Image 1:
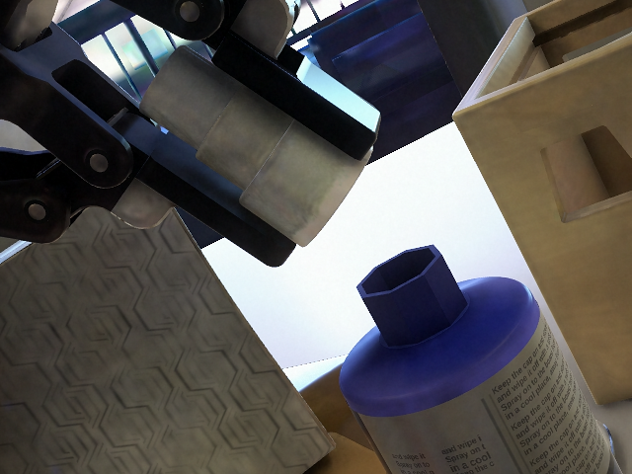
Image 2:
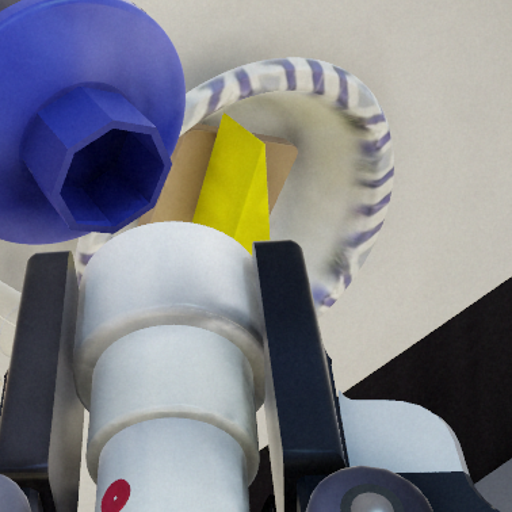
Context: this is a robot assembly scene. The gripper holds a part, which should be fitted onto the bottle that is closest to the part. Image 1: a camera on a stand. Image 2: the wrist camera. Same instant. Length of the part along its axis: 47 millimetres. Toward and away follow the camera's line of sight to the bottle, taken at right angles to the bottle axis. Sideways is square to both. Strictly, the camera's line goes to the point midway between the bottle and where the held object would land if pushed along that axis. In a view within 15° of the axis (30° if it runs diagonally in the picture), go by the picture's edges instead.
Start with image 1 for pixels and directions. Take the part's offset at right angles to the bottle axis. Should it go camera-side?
No.
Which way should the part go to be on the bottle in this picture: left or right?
right
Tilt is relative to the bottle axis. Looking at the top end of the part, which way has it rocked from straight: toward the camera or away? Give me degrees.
Away from the camera, 8°
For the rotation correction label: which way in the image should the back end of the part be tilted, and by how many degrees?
Right, 27°
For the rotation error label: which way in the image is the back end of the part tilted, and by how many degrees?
Left, 27°
